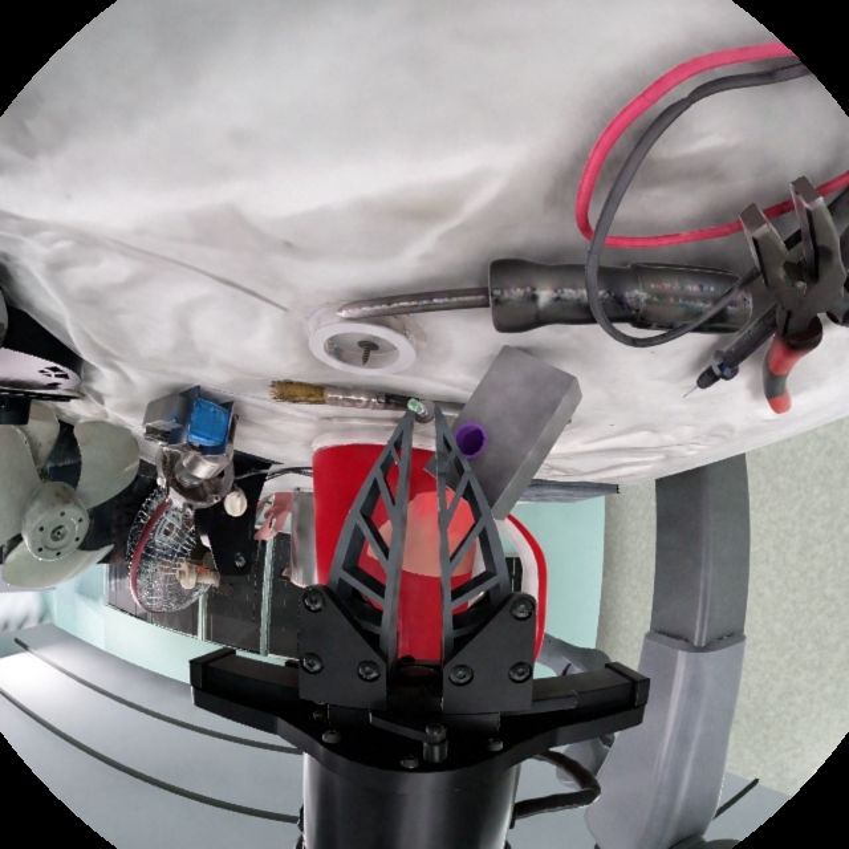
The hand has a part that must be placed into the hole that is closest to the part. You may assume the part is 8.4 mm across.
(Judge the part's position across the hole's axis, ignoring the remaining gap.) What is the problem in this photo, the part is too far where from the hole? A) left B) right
A

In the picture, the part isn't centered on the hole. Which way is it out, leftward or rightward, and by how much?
Leftward, 4.3 mm

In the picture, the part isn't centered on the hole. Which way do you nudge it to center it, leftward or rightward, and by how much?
Rightward, 4.3 mm

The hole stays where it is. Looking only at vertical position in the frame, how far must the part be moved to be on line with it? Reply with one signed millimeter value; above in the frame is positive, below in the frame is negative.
-3.2 mm

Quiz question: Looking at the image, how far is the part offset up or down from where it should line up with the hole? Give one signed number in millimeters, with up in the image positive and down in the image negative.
+3.2 mm

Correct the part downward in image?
Yes
